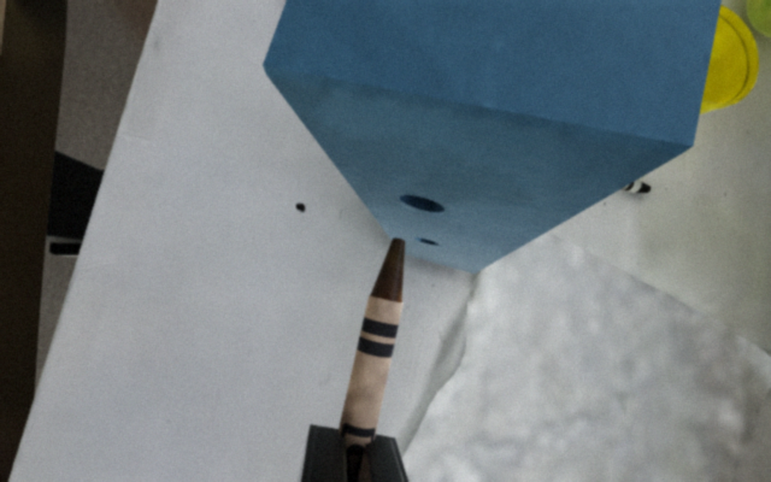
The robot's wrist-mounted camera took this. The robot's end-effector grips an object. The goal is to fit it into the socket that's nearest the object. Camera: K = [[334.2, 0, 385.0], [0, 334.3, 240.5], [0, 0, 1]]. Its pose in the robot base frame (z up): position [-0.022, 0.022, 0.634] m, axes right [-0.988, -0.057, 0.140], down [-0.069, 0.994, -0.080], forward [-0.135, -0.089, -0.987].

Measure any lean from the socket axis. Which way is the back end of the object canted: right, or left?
It's canted right.

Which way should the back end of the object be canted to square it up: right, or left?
It should be canted left.

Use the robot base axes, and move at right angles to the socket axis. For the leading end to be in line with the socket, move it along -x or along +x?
-x

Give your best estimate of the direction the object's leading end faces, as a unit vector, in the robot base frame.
[-0.17, -0.99, -0.02]

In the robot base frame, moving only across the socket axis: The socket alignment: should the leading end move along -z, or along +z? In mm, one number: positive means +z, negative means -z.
8.4

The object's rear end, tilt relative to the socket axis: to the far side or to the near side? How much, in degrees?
1 degree to the near side

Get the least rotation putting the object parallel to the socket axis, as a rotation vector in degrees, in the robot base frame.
[-1, 0, -4]

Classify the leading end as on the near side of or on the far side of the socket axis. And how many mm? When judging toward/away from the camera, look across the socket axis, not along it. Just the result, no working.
8.1 mm to the far side

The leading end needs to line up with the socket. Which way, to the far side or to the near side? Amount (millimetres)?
8.1 mm to the near side

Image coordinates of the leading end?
[399, 239]

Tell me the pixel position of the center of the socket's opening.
[421, 204]

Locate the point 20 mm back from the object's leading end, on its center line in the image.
[379, 327]

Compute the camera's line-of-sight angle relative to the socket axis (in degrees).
75

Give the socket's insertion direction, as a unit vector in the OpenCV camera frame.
[0.29, -0.95, 0.12]

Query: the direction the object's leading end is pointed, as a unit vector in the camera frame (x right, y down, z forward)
[0.22, -0.97, 0.13]

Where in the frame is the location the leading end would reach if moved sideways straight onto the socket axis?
[412, 237]

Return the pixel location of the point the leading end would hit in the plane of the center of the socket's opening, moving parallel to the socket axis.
[408, 209]

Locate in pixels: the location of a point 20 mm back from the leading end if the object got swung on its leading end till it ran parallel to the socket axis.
[373, 325]
